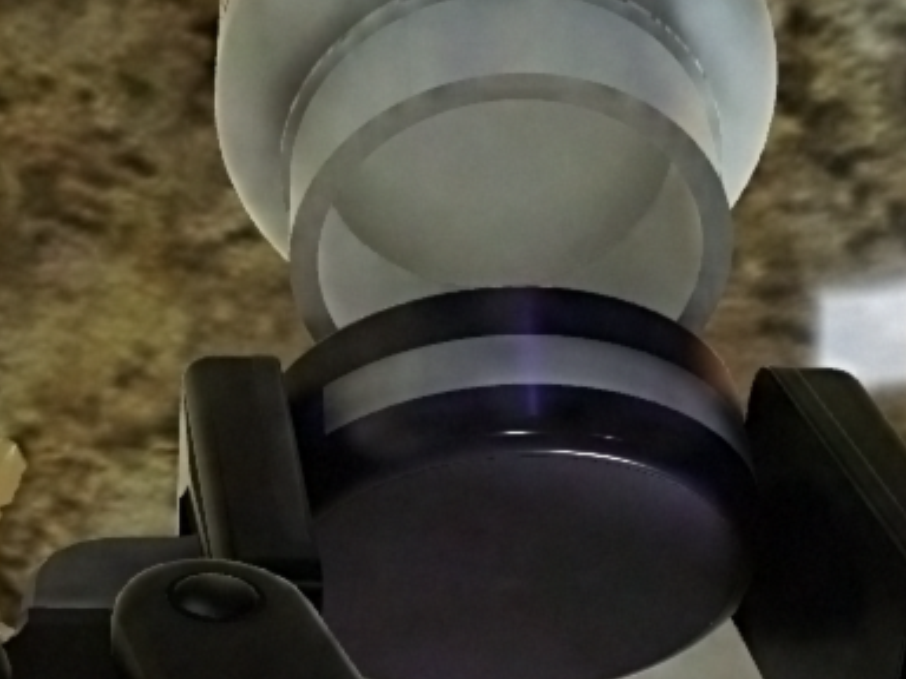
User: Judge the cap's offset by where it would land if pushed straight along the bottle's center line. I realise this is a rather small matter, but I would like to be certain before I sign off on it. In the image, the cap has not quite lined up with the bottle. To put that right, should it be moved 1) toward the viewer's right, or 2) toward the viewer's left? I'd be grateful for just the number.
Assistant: 1
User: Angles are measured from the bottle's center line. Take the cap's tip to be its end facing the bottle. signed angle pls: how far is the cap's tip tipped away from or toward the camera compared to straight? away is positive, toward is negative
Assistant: -13°
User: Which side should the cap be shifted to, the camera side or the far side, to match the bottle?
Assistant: The camera side, 12.1 mm.
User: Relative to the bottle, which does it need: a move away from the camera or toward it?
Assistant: toward
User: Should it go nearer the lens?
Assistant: Yes
